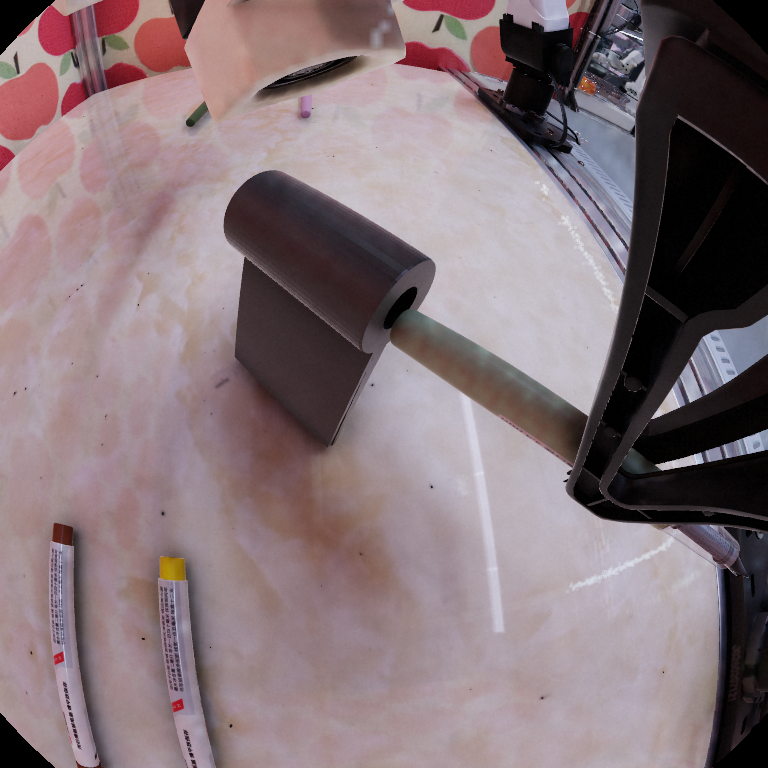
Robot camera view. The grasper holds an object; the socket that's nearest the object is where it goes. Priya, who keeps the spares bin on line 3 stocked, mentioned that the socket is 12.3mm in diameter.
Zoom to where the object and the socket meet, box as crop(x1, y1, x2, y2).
crop(310, 230, 540, 460)
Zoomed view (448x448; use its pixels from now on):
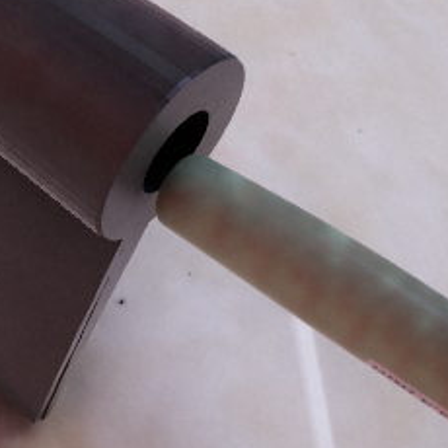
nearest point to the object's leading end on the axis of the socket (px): [187, 160]
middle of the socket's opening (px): [176, 152]

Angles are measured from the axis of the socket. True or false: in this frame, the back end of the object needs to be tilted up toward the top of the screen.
False

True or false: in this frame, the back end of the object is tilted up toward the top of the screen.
True

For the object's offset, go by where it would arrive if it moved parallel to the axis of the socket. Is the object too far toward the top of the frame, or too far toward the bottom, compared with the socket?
Too far toward the bottom

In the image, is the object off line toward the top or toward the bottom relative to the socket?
Toward the bottom

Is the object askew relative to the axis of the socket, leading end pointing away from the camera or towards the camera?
away
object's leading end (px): [173, 183]
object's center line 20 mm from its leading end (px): [314, 271]
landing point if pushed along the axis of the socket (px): [162, 175]
